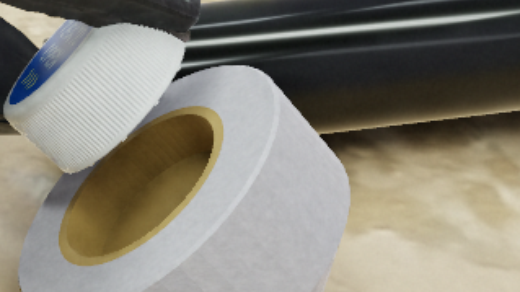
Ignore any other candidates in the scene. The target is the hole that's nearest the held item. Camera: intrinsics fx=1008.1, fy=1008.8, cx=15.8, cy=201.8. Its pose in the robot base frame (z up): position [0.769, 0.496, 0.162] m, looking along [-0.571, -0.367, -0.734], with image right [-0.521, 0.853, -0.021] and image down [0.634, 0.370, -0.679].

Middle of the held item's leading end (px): (122, 106)
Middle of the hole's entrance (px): (137, 183)
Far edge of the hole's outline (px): (112, 155)
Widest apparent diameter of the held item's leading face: 176 px
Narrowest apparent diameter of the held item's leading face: 47 px
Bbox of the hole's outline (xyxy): [67, 114, 213, 256]
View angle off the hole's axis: 64°

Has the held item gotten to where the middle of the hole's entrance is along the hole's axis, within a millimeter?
No
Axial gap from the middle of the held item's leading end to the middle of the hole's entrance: 8.2 mm
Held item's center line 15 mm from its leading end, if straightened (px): (65, 46)
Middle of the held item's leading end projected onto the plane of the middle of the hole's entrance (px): (152, 137)

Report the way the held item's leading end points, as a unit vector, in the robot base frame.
[-0.14, 0.77, -0.62]

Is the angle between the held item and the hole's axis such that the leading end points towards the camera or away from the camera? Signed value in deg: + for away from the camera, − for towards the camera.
-7

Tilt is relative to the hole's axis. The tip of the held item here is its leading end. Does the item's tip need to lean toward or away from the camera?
It needs to lean away from the camera.

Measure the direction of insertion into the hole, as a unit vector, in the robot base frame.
[-0.16, 0.67, -0.72]

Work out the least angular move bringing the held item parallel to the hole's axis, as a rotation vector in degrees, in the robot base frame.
[-8, 0, 2]

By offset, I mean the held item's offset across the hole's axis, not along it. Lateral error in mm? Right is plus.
7.2 mm

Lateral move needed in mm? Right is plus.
-7.2 mm

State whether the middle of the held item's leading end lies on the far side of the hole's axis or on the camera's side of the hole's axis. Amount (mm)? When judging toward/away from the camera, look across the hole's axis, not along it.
Far side, 9.2 mm

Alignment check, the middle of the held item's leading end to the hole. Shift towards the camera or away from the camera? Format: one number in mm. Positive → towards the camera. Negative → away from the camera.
+9.2
